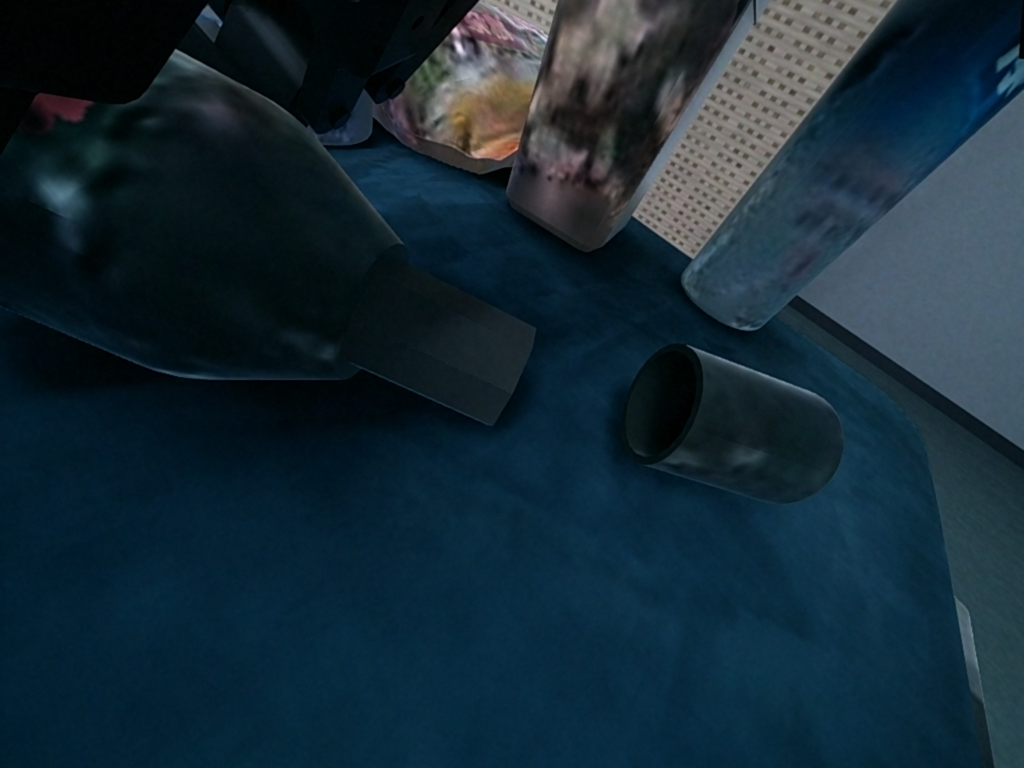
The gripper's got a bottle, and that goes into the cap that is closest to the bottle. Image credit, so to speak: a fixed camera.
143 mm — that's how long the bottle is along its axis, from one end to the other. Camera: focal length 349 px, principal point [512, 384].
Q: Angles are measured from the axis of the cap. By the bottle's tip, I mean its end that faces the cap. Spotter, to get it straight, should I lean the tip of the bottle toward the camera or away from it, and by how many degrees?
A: Away from the camera, 2°
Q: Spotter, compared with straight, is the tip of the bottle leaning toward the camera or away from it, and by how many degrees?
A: Toward the camera, 2°
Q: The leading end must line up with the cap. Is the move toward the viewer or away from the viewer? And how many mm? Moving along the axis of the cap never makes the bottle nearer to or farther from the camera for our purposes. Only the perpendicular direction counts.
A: 0.5 mm away
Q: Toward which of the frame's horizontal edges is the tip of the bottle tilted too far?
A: Toward the bottom edge
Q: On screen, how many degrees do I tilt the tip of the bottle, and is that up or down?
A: 7°, up
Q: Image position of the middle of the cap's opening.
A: [655, 403]
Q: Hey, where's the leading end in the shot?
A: [511, 378]
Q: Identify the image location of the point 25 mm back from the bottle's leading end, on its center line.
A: [395, 323]
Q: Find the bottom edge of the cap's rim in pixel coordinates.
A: [637, 454]
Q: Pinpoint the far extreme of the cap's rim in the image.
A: [630, 396]
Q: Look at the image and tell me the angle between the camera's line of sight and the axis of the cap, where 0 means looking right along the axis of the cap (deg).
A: 59
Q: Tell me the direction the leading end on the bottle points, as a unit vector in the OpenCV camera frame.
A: [0.90, 0.42, 0.13]
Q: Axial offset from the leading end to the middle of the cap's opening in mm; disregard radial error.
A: 32.0 mm
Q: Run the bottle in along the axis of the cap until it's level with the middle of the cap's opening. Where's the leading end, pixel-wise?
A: [649, 423]
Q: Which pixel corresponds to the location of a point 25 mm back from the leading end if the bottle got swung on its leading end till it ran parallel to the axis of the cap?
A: [388, 338]
